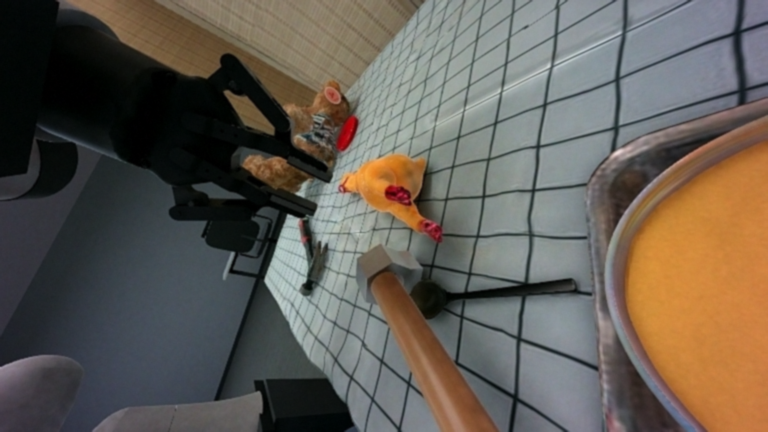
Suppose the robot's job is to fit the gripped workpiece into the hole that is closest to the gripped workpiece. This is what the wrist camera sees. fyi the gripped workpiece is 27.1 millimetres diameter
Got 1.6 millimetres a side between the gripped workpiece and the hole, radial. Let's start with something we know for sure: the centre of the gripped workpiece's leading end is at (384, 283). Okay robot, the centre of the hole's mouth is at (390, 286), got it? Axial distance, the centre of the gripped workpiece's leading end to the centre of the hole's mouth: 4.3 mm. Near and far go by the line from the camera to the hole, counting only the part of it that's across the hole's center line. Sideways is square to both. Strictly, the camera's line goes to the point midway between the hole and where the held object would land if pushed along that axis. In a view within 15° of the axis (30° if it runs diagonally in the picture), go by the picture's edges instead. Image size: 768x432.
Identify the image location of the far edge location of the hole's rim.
(395, 295)

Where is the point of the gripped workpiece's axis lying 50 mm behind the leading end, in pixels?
(408, 325)

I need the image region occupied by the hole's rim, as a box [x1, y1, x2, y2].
[375, 273, 403, 298]

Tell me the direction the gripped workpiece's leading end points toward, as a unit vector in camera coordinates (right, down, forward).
[-0.37, -0.41, 0.83]

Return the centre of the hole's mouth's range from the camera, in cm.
25.1 cm

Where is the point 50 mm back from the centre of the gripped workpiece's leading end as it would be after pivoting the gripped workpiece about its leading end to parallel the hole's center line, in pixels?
(407, 324)

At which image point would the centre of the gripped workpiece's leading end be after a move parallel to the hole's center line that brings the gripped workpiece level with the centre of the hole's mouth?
(382, 280)

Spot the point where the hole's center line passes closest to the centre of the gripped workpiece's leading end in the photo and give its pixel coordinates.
(391, 289)

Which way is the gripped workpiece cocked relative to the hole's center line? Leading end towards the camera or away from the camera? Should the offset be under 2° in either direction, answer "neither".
neither

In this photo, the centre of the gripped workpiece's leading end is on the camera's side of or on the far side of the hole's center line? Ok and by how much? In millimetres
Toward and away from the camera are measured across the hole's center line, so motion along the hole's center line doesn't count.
camera's side, 11.6 mm
